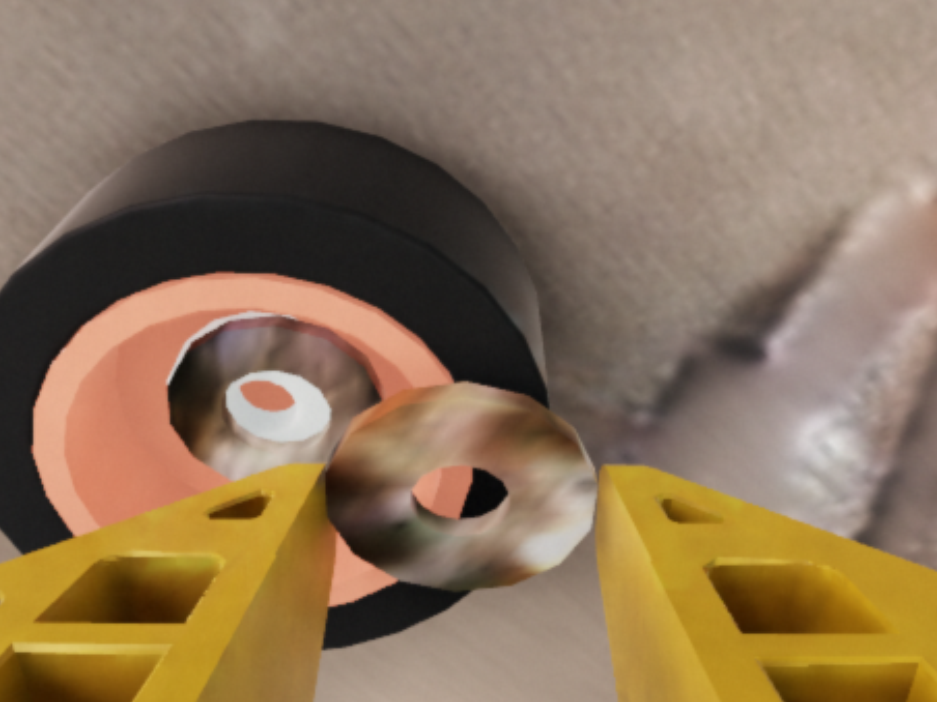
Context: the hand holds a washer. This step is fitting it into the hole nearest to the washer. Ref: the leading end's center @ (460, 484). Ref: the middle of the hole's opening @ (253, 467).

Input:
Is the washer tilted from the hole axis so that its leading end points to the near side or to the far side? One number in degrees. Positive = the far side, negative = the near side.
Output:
0
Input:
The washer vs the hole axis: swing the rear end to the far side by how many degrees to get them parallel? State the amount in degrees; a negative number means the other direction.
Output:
0
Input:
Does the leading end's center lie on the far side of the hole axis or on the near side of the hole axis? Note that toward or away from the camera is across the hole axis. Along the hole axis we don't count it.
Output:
near side
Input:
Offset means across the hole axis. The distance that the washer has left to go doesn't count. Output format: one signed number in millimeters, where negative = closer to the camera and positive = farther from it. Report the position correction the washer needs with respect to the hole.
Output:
4.6
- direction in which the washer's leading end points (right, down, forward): [0.01, -0.44, 0.90]
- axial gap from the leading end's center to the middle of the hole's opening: 2.3 mm
